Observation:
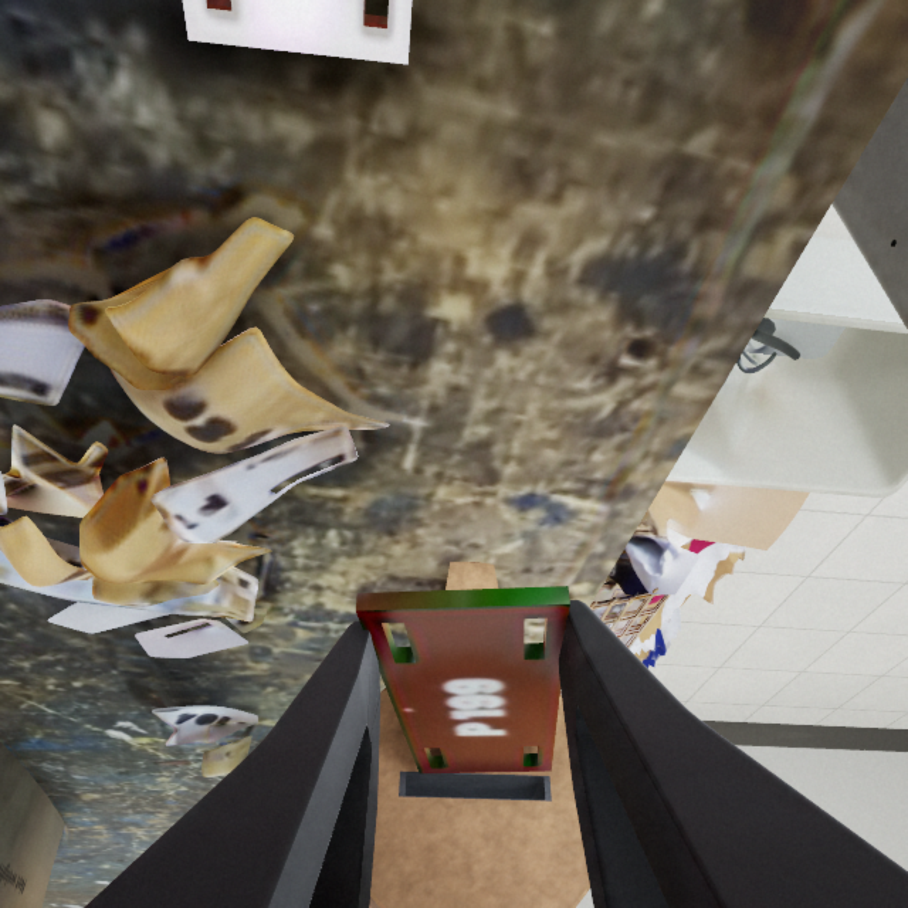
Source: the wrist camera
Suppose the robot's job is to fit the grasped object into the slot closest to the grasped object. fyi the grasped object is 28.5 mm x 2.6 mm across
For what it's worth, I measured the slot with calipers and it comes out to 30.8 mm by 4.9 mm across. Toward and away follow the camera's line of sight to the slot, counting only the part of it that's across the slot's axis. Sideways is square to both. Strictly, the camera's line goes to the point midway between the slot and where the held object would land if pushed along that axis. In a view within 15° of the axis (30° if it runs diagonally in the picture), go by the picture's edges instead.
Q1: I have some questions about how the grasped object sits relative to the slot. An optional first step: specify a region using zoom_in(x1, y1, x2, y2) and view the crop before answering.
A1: zoom_in(300, 510, 650, 860)
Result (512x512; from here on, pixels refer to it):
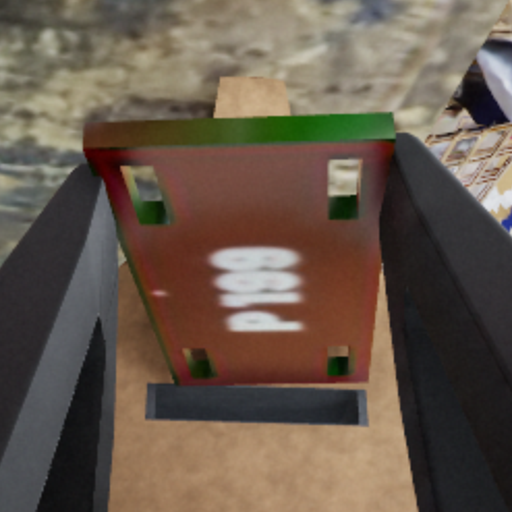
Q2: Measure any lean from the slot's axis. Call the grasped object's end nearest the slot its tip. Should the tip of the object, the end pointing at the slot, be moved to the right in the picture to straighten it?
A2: No
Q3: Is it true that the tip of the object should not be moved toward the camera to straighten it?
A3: No
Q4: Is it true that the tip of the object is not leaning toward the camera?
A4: Yes
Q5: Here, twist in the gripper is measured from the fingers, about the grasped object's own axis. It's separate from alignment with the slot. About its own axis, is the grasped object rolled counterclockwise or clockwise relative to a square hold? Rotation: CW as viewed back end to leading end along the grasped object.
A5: Clockwise
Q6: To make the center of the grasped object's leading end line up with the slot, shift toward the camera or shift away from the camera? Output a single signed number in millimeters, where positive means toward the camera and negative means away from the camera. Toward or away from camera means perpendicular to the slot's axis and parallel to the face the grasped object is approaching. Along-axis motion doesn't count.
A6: 2.9
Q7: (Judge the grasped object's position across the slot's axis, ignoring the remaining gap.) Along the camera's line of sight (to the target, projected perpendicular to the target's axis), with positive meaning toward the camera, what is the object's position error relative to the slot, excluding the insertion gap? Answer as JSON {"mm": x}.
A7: {"mm": -2.9}
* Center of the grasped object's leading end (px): [271, 375]
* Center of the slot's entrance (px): [257, 404]
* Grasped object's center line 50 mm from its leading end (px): [254, 251]
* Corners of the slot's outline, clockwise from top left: [155, 384], [357, 390], [359, 424], [154, 418]
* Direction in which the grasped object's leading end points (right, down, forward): [0.07, 0.61, 0.79]
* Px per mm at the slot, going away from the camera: 6.8
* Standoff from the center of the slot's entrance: 5.4 mm
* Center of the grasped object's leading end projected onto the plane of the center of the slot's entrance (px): [267, 386]
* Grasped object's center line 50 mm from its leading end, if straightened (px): [323, 231]
